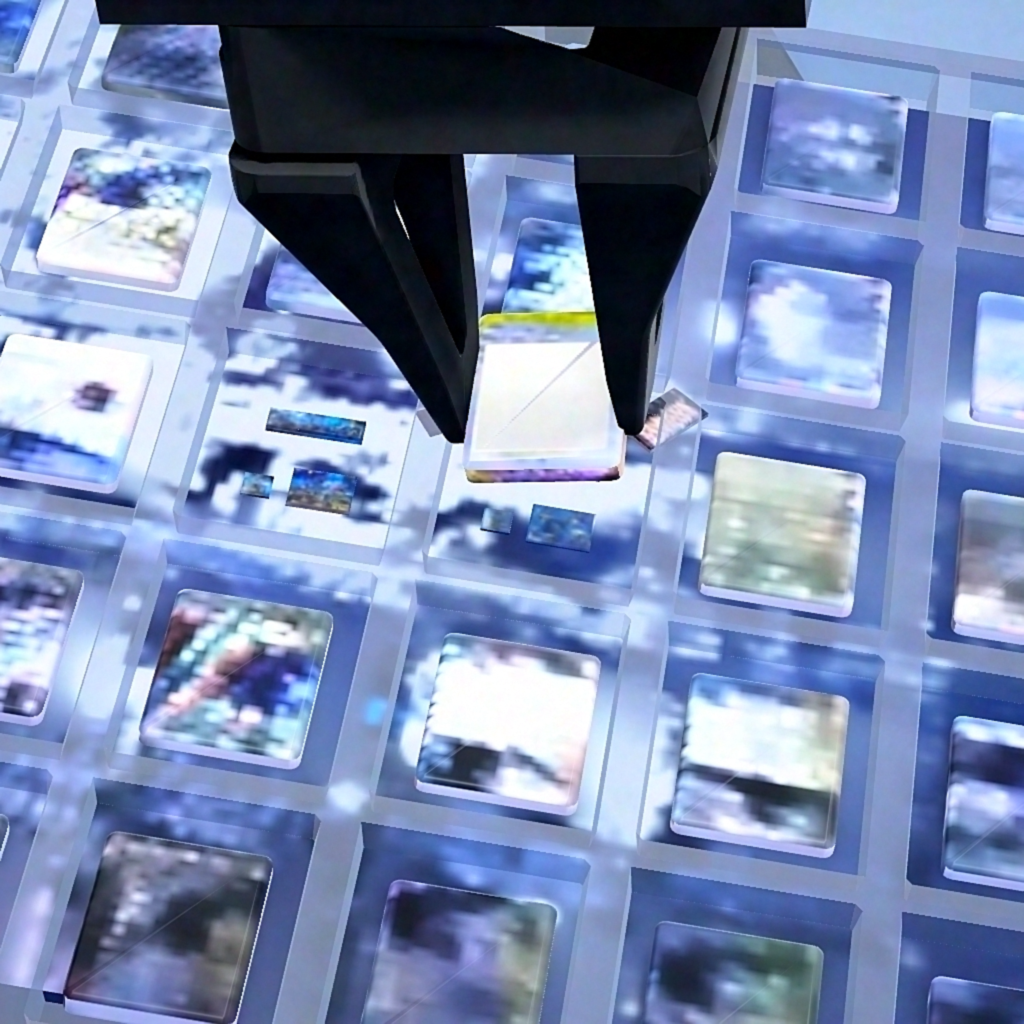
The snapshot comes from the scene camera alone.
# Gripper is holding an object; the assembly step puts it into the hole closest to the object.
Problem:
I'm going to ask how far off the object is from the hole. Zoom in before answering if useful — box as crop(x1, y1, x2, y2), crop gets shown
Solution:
crop(320, 210, 800, 690)
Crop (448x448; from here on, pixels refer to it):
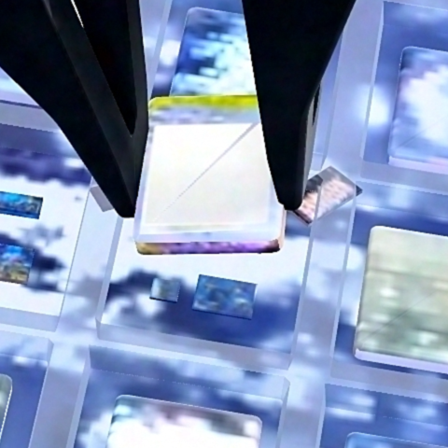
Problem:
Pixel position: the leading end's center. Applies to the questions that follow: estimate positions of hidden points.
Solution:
[216, 182]
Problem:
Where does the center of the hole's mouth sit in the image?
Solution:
[211, 246]
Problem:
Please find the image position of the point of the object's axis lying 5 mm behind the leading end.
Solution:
[212, 165]
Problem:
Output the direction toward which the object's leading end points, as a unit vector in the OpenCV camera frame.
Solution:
[0.15, 0.57, 0.81]
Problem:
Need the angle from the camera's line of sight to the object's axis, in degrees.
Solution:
38°
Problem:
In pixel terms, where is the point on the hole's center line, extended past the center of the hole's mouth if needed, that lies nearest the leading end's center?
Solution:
[222, 163]
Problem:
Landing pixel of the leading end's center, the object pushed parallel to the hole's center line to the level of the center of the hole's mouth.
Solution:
[206, 265]
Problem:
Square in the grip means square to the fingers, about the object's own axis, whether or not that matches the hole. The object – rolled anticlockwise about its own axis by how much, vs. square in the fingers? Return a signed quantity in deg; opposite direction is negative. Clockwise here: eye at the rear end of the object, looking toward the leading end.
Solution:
3
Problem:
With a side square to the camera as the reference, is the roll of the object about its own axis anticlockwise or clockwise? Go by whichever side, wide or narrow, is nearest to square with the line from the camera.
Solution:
clockwise
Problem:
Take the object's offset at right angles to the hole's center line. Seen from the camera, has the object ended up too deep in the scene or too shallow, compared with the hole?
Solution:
Too shallow
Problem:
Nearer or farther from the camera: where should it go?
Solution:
farther
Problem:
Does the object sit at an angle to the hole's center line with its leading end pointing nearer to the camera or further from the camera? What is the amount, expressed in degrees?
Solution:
further, 9°
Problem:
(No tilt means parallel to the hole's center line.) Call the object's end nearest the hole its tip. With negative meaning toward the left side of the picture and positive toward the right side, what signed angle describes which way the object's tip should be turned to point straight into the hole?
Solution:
-13°
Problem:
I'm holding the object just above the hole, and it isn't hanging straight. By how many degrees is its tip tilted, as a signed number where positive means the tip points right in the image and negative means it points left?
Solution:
13°
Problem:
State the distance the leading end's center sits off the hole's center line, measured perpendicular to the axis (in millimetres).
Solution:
5.0 mm
